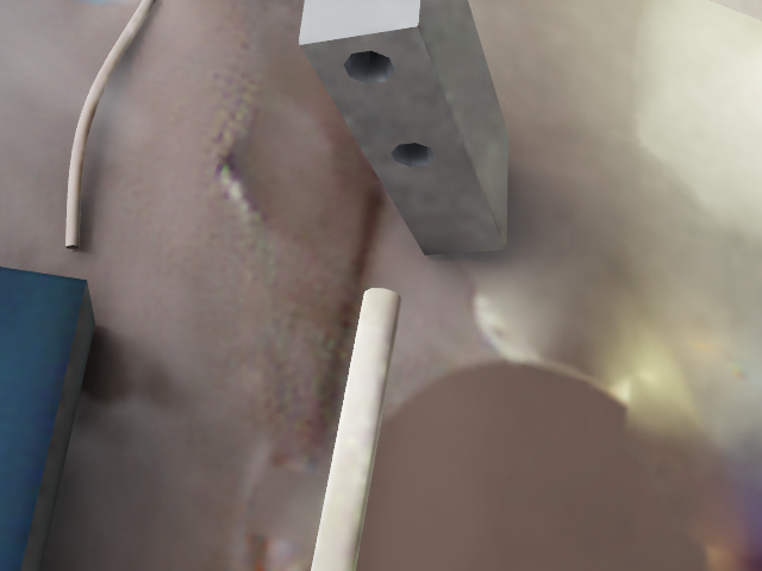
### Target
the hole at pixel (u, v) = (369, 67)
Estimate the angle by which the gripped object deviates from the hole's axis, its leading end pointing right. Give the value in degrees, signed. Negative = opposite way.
+5

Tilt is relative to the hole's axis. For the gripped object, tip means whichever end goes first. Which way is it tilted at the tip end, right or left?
right

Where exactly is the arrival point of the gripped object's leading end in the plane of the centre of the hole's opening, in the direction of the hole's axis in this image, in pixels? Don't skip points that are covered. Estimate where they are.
(398,103)

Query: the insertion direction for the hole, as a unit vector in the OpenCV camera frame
[0.07, -0.91, 0.40]

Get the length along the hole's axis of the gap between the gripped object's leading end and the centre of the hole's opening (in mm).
34 mm

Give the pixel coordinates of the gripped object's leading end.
(383,295)

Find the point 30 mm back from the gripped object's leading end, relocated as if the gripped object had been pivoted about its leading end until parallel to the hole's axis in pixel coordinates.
(366,507)

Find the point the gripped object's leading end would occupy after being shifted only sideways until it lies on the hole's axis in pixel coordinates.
(349,268)

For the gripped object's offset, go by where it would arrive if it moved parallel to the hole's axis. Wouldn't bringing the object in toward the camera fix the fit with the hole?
Yes

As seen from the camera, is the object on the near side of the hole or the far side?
far

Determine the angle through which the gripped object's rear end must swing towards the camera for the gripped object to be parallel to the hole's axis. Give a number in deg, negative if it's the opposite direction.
+1
